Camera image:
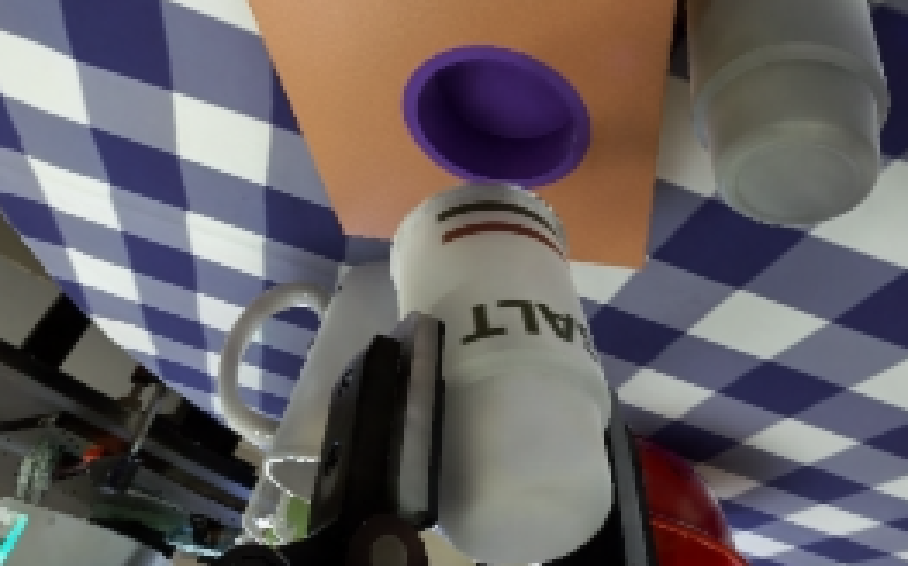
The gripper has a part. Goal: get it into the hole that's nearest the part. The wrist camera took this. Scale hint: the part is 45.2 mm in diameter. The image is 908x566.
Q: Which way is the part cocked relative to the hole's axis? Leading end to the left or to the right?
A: left
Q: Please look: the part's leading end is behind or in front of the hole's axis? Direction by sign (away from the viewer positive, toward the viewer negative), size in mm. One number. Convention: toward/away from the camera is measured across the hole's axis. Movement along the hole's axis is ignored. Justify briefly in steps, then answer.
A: Leading end at (478, 253), hole at (494, 125)
Gap along the axis ≈ 37.8 mm
Pushed straight in, it lands at (507, 151)
Its miss has a component of 21.1 px away from the viewer
Scale that way ≈ 2.42 px/mm
Offset = 21.1 / 2.42 = 8.7 mm
=> 8.7
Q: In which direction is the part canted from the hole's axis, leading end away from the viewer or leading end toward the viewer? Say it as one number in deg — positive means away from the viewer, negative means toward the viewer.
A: 20
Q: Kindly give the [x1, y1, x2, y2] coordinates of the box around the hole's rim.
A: [416, 58, 576, 180]
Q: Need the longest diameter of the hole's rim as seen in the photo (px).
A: 163 px
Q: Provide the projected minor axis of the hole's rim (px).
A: 116 px
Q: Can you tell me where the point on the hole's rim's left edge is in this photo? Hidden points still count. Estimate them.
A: (416, 102)
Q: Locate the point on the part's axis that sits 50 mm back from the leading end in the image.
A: (509, 418)
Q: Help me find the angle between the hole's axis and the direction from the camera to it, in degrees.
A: 44 degrees
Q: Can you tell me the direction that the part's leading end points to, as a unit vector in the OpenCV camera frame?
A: [-0.12, -0.51, 0.85]
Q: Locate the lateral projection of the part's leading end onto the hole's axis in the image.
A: (462, 228)
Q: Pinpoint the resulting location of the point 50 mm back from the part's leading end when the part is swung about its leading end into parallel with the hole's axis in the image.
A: (423, 450)
